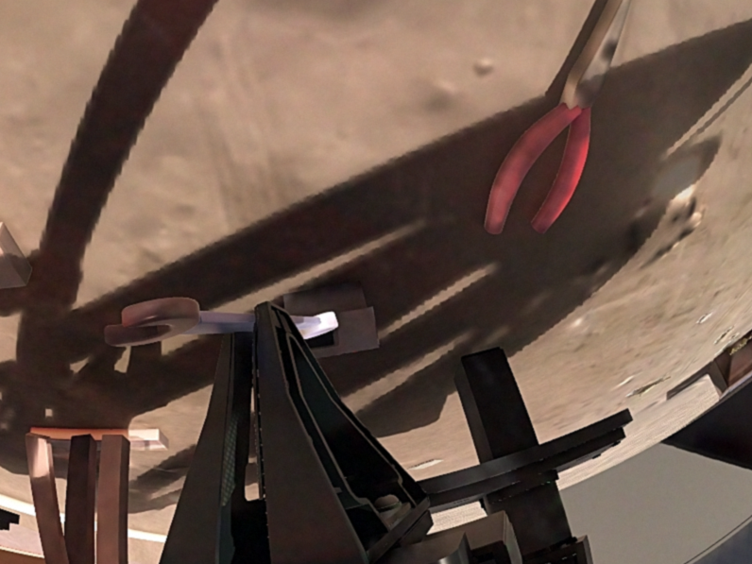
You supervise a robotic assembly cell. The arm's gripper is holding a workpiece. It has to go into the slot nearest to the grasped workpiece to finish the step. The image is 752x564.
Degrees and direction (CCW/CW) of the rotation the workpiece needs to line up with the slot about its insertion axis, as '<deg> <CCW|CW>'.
11 CW

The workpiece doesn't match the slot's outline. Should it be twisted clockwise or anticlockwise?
clockwise

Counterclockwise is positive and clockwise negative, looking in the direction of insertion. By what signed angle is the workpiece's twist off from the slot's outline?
+11°

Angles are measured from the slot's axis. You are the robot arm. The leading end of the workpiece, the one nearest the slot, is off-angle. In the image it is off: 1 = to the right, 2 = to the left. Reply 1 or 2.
1

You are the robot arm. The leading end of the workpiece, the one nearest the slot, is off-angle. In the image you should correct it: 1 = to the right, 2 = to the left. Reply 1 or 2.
2

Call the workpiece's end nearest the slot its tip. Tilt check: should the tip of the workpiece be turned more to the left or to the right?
left

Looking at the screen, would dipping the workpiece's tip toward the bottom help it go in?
Yes

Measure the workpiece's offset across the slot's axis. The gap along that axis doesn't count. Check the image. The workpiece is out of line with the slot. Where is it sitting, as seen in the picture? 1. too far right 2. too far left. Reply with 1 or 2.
1

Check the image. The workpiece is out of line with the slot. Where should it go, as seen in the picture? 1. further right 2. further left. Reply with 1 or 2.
2

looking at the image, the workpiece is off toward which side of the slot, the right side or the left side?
the right side

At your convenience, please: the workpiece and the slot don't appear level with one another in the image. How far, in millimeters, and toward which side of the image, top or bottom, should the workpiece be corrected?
Toward the bottom, 6 mm

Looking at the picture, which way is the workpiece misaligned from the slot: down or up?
Up

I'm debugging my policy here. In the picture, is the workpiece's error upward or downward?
Upward
